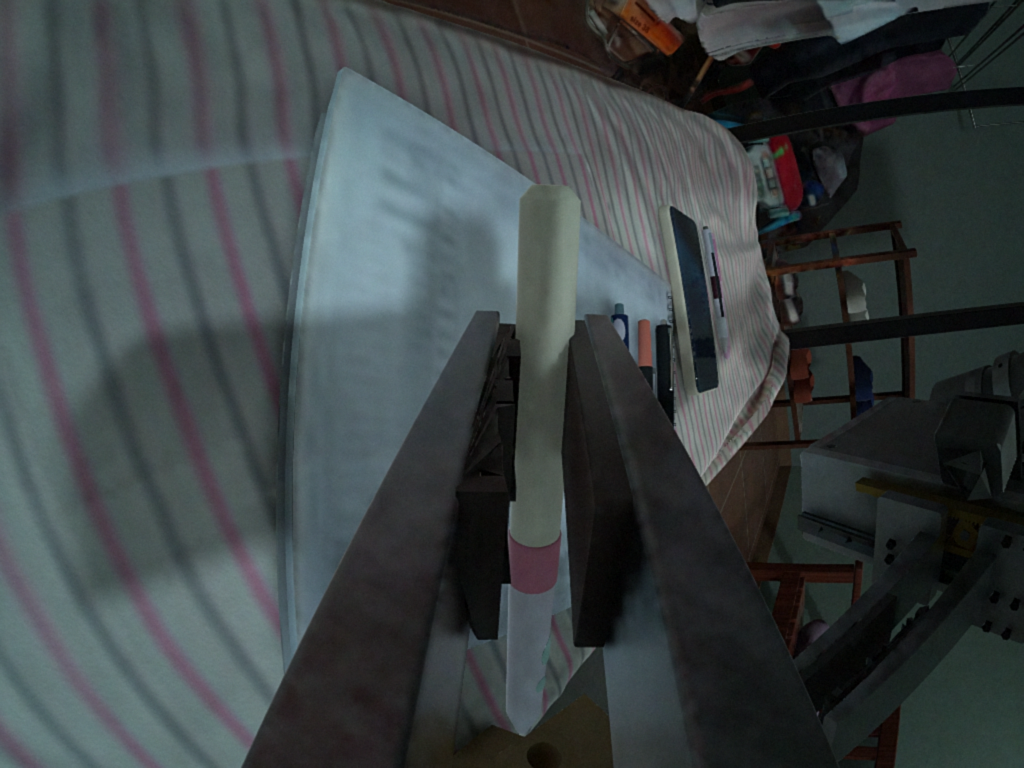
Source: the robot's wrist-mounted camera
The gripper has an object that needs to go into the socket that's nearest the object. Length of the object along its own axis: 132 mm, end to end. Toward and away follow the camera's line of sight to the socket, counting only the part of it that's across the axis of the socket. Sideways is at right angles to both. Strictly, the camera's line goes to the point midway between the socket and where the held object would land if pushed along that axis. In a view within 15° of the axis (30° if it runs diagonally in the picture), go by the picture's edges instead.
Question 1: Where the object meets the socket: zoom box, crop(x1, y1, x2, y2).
crop(390, 558, 600, 768)
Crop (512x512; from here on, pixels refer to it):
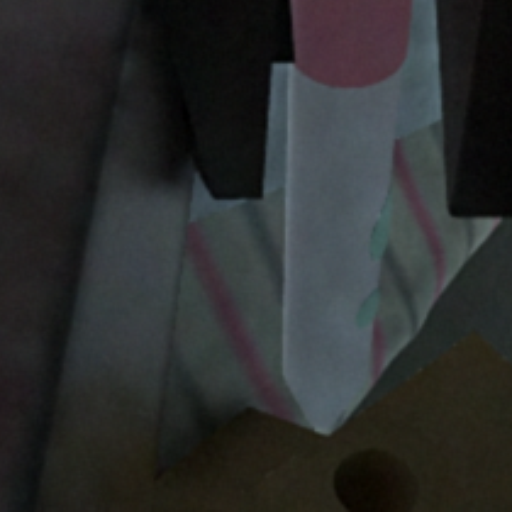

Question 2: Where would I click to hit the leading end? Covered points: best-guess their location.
(321, 418)

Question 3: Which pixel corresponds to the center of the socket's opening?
(376, 485)

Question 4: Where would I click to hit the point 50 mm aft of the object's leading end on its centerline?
(340, 145)

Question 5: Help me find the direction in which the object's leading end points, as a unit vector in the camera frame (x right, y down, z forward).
[-0.02, 0.92, 0.40]

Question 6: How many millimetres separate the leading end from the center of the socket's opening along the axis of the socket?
27.1 mm

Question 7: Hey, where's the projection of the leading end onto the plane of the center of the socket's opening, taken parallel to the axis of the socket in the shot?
(280, 503)

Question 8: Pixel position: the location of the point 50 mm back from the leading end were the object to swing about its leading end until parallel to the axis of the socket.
(434, 164)

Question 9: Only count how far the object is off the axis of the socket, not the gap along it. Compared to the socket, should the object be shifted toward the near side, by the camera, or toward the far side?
Toward the far side, 8.6 mm.
